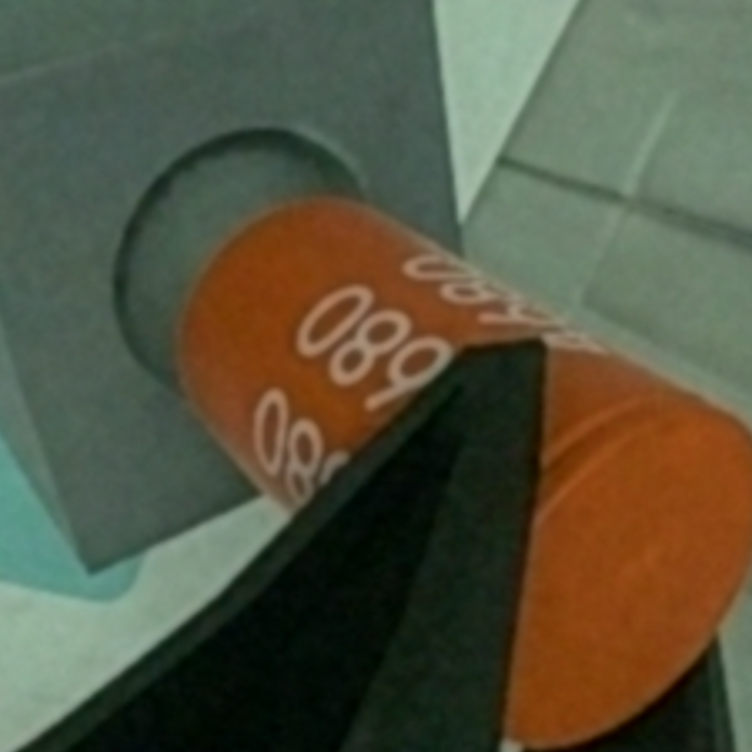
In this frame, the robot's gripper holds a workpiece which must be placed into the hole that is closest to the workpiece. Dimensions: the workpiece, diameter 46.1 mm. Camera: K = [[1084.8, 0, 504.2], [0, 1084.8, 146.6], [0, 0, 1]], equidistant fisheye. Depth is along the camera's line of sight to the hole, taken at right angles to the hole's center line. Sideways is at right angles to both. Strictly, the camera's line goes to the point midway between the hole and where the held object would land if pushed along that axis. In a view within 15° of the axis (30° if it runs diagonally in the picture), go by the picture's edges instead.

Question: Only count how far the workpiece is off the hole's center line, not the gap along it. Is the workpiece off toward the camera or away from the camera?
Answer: away from the camera
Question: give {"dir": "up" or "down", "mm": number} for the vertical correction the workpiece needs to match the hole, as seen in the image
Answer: {"dir": "up", "mm": 3.1}
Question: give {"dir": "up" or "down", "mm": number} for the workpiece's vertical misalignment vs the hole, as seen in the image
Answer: {"dir": "down", "mm": 3.1}
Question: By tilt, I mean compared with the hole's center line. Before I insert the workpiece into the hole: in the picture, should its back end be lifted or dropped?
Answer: Lifted
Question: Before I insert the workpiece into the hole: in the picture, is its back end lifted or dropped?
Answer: Dropped
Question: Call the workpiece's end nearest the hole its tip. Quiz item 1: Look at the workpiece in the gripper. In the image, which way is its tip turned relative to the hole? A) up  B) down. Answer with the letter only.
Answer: A
